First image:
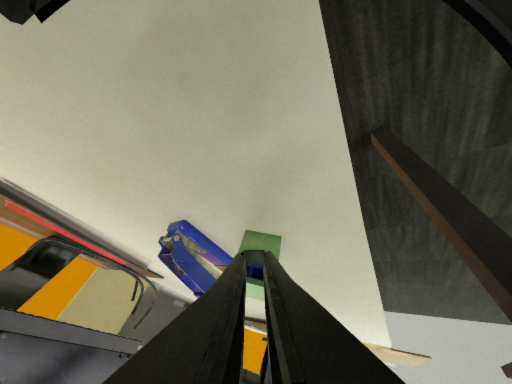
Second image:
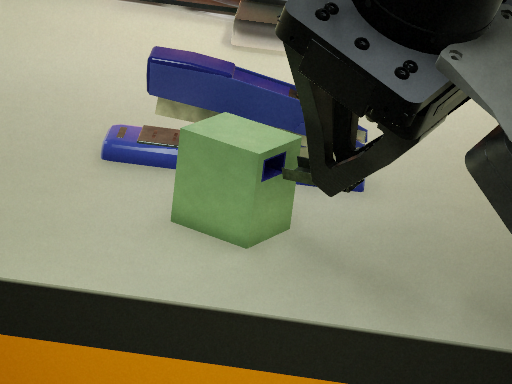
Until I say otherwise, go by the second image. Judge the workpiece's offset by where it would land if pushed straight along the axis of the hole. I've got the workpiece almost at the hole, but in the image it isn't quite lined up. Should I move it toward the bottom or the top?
bottom
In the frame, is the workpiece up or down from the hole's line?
It's up from the line in the frame.
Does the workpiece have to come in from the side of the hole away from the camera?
Yes
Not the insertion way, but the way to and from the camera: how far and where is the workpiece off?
2 mm too far from the camera
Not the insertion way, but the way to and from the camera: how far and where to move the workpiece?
2 mm closer to the camera
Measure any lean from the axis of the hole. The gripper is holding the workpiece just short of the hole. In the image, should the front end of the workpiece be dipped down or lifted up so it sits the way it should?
up
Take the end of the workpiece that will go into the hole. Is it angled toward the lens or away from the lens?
Away from the lens
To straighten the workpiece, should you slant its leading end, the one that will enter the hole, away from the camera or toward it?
toward
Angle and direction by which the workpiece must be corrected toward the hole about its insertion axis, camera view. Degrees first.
13° clockwise
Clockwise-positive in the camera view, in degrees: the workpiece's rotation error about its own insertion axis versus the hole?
-13°
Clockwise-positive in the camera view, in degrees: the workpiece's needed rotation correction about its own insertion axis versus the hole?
13°
